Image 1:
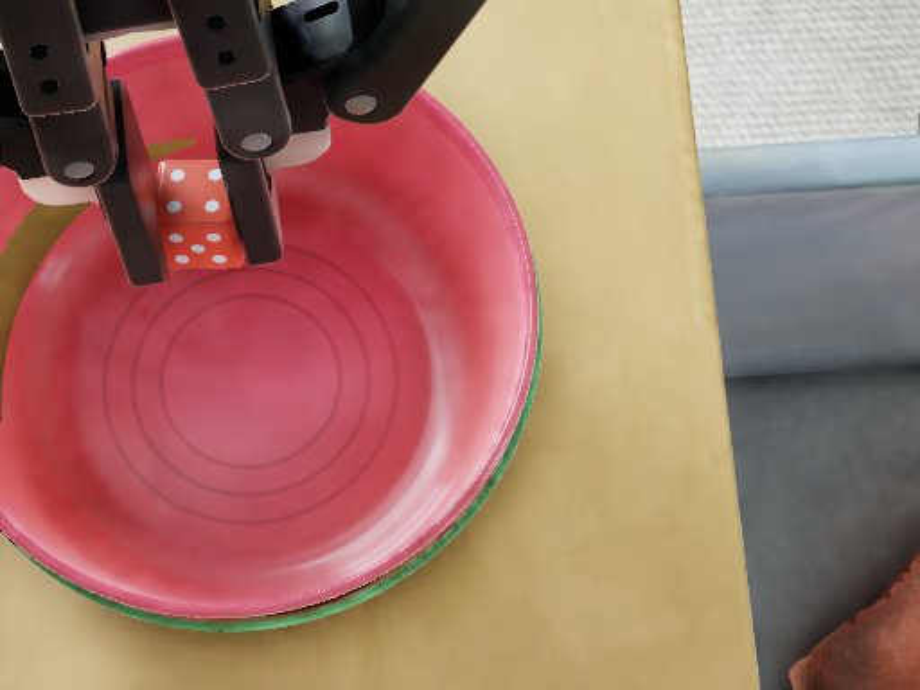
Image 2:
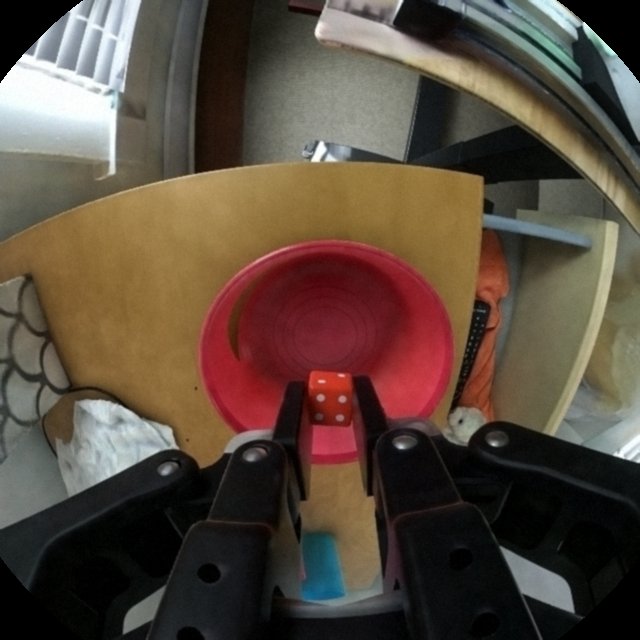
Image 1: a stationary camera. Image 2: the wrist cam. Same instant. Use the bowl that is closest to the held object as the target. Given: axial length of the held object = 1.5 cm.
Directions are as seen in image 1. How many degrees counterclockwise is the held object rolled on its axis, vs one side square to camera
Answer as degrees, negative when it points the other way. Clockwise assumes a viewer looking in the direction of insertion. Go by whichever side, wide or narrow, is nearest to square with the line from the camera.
-18
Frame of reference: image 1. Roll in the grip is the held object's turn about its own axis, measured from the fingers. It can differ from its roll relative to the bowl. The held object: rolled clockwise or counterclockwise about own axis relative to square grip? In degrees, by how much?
Clockwise, 10°
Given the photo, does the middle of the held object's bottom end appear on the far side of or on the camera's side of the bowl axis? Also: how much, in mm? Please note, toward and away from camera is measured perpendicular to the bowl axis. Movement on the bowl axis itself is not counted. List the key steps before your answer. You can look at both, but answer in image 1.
Image 1: leading end at (208, 237), bowl at (227, 309)
Image 2: leading end at (329, 389), bowl at (330, 380)
Let g be the gap along the axis, d the offset away from image 1's camera, and s the offset to the right in image 1
s ≈ 0.7 mm
In image 1 it looks 14.0 mm out along the axis: 0.35 g + 0.94 d = 14.0
In image 2 it looks 3.6 mm out along the axis: 0.57 g - 0.81 d - 0.14 s = 3.6
Solving: g = 18.1 mm, d = 8.2 mm
=> Far side, 8.2 mm
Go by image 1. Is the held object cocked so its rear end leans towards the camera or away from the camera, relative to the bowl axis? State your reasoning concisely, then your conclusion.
If it were straight, the held object would be seen about 22° from end-on
It's seen about 36° from end-on
Its rear end leans 36 - 22 = 14° away from the camera, so its leading end points towards the camera
=> Away
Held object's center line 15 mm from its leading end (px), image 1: (195, 191)
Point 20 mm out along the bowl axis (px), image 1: (215, 274)
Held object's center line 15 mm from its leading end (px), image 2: (330, 407)
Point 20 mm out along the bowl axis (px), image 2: (333, 409)
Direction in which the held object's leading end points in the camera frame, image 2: [0.01, -0.15, 0.99]
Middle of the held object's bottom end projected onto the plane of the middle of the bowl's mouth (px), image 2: (327, 364)
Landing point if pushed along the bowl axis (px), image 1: (218, 270)
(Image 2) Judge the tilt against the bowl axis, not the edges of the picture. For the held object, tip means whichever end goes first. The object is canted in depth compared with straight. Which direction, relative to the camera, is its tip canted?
Away from the camera
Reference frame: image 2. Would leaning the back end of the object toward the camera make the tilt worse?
Yes
